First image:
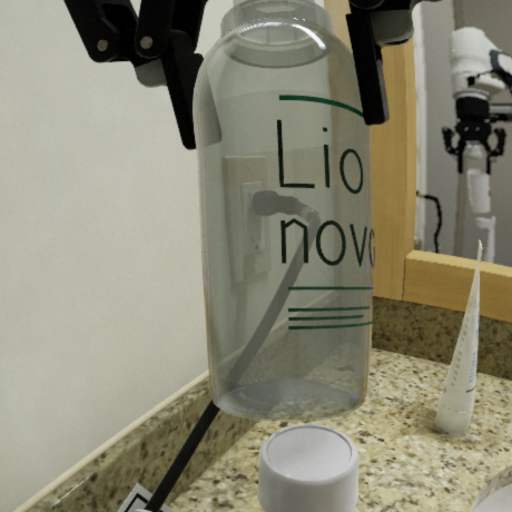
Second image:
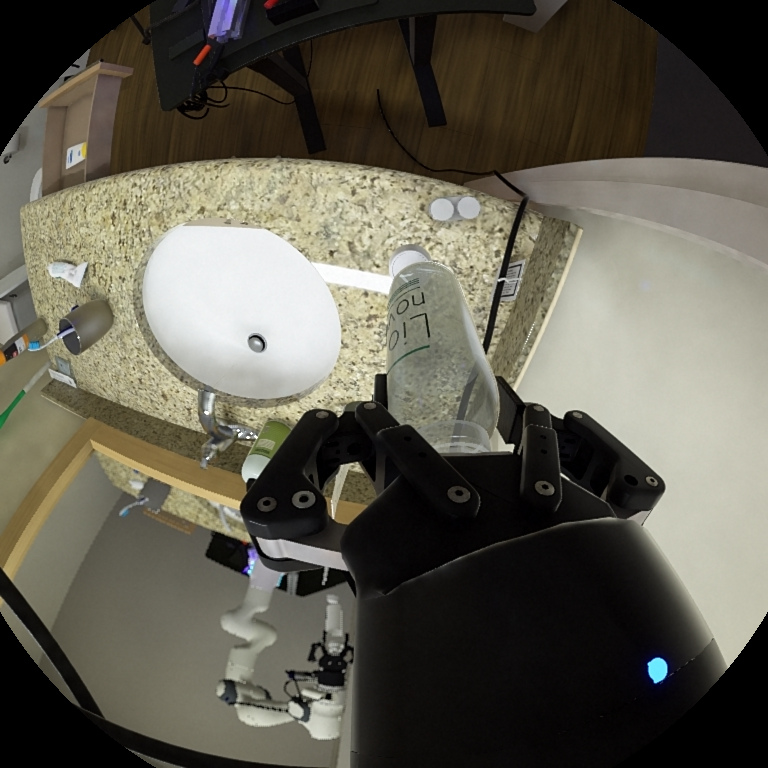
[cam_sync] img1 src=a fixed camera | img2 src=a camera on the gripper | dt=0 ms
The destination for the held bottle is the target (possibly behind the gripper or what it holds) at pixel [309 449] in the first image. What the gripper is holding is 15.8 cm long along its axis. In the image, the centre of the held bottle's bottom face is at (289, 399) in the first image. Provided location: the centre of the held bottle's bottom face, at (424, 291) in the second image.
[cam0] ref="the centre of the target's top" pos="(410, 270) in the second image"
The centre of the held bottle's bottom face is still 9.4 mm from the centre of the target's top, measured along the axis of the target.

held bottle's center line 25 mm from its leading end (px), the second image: (428, 310)

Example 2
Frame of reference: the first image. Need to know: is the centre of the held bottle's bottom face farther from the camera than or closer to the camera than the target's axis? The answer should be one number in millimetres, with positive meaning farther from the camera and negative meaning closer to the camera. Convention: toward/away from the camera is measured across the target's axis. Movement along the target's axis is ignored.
17.2

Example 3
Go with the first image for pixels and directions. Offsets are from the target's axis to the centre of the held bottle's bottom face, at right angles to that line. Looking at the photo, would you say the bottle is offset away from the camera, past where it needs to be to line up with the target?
Yes

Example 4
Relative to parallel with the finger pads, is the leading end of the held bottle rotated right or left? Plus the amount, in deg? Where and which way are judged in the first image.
0°
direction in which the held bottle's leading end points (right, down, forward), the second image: [0.01, -0.75, 0.66]
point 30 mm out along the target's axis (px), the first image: (310, 369)

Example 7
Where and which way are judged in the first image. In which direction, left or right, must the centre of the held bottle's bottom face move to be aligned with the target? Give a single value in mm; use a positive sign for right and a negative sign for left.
7.0

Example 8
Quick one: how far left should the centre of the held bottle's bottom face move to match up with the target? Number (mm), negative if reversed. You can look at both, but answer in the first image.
-7.0
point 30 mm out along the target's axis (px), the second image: (410, 279)
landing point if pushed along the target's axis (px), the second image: (424, 288)
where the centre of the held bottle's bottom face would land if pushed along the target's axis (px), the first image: (289, 421)

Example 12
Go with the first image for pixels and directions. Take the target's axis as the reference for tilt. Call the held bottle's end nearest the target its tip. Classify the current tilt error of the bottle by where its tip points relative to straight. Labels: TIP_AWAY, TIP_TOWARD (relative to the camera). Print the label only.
TIP_TOWARD

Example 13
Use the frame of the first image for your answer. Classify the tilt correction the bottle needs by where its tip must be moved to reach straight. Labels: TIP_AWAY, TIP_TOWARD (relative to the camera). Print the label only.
TIP_AWAY

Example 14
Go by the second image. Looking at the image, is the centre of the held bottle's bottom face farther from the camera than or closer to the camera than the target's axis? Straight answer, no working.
farther
